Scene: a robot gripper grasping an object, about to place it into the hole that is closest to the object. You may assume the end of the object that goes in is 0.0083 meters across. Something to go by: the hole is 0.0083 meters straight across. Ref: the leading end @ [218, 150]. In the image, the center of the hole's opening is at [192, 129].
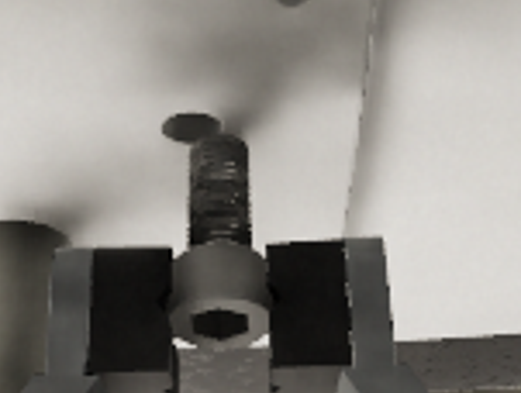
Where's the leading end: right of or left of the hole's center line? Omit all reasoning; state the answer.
right
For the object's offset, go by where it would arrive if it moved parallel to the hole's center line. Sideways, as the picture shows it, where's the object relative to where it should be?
Too far right
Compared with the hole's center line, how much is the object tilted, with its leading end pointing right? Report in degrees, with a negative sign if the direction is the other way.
0
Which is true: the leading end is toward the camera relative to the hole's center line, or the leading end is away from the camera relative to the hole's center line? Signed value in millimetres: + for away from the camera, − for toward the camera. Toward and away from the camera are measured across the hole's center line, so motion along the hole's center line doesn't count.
2
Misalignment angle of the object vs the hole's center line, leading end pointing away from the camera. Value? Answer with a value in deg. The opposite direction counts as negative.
12
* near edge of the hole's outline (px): [191, 113]
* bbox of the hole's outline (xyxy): [161, 113, 222, 144]
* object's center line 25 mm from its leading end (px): [220, 302]
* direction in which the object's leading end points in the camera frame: [0.01, -0.67, 0.74]
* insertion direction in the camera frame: [0.01, -0.81, 0.58]
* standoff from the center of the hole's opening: 2 mm
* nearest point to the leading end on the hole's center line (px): [192, 143]
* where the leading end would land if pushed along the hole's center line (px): [218, 135]
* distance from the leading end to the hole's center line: 4 mm
